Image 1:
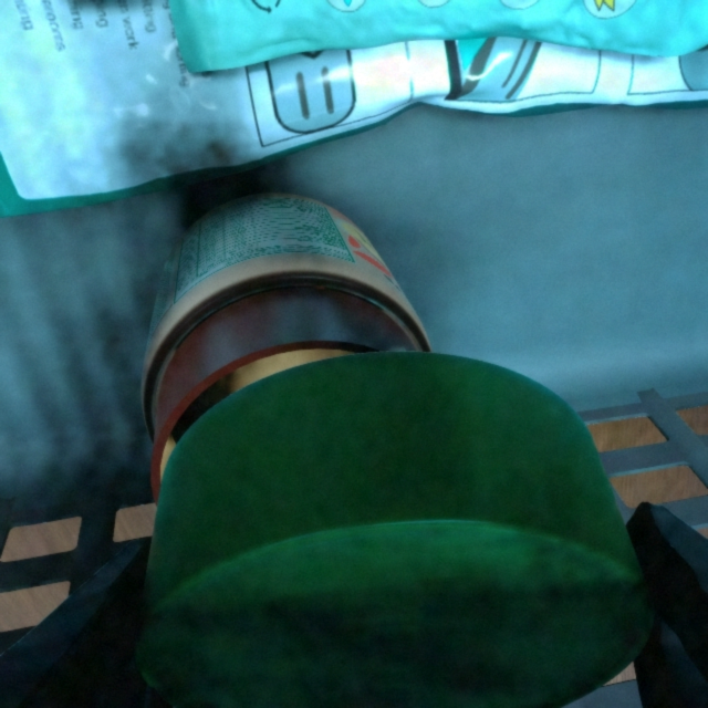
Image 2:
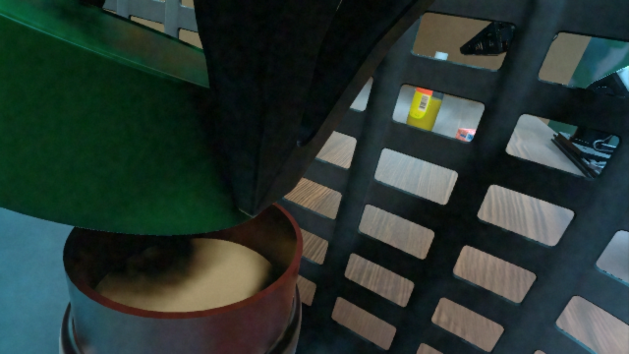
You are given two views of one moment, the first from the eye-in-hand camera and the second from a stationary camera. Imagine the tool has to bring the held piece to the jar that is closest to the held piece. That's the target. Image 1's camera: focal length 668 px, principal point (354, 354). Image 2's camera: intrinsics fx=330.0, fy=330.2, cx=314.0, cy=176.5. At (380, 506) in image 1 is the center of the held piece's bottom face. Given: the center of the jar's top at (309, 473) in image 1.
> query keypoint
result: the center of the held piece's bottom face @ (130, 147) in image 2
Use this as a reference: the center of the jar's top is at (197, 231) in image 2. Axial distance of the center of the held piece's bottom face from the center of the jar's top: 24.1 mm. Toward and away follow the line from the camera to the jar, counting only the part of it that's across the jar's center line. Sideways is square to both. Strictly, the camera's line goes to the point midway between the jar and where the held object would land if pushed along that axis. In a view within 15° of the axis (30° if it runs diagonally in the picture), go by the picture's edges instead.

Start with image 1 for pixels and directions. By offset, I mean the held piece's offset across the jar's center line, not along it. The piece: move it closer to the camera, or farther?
Farther
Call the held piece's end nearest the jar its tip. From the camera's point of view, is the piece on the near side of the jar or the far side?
The near side.
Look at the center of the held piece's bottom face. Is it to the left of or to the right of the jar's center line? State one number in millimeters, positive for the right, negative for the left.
10.6
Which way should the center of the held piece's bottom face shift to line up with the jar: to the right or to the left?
Left
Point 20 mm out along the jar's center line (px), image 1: (324, 550)
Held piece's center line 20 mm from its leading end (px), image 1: (392, 633)
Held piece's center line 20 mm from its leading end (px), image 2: (152, 61)
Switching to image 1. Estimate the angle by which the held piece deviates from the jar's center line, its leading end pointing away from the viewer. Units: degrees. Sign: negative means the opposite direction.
-11.0
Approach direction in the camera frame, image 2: [-0.17, 0.89, 0.41]
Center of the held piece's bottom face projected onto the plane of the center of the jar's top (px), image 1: (352, 417)
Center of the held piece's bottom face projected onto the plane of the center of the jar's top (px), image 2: (135, 235)
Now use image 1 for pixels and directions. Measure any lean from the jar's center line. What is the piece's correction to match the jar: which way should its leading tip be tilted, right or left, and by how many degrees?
Left, 9.8 degrees
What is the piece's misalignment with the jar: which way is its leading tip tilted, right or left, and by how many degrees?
Right, 9.8 degrees
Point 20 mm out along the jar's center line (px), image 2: (199, 164)
